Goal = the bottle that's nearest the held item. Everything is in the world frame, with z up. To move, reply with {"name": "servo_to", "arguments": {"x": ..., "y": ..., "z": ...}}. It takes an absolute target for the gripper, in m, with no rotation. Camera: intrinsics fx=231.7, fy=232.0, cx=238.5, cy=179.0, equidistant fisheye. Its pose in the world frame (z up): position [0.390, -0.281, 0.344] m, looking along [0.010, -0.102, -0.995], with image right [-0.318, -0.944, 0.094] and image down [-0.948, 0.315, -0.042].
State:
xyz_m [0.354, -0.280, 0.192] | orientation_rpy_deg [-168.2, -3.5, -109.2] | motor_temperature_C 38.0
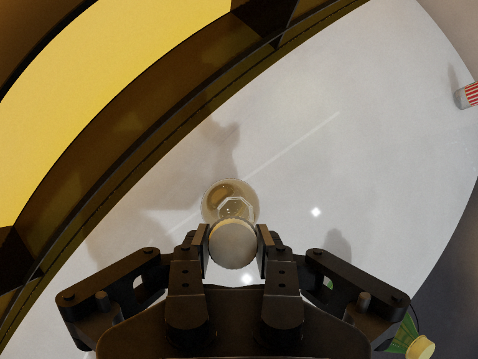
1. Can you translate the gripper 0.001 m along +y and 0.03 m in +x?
{"name": "servo_to", "arguments": {"x": 0.384, "y": -0.279, "z": 0.192}}
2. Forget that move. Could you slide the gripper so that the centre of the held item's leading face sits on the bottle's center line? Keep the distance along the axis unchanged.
{"name": "servo_to", "arguments": {"x": 0.368, "y": -0.288, "z": 0.192}}
